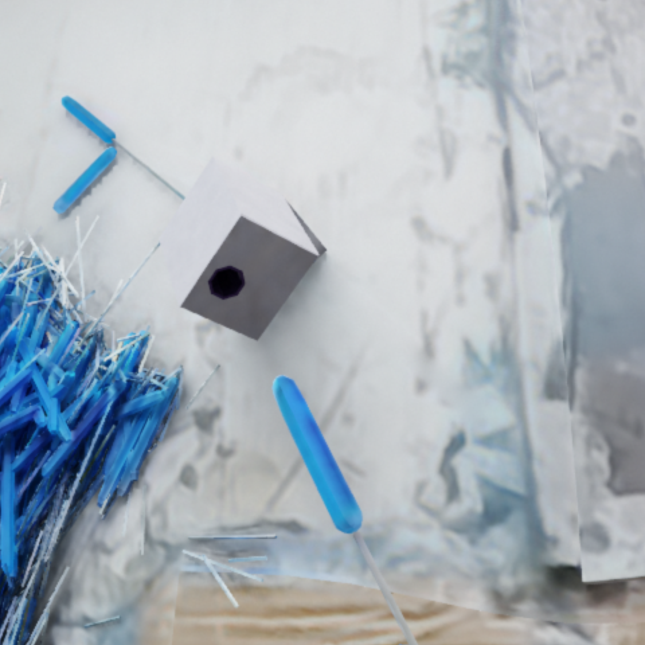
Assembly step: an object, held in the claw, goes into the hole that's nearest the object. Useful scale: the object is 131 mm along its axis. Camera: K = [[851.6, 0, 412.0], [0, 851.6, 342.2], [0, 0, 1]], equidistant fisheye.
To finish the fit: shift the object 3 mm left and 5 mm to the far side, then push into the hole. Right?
Not yet. That move goes the wrong way. Tilt the object's tail end 9° to the near side, pivoting on its leading end. Move the object 3 mm left and 5 mm to the near side. Then guide it straight in.
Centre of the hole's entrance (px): (226, 282)
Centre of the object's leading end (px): (280, 379)
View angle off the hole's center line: 32°
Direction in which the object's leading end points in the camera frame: [-0.42, -0.65, 0.63]
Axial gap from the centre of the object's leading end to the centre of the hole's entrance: 40 mm
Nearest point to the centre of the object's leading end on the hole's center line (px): (263, 370)
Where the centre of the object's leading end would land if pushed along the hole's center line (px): (241, 292)
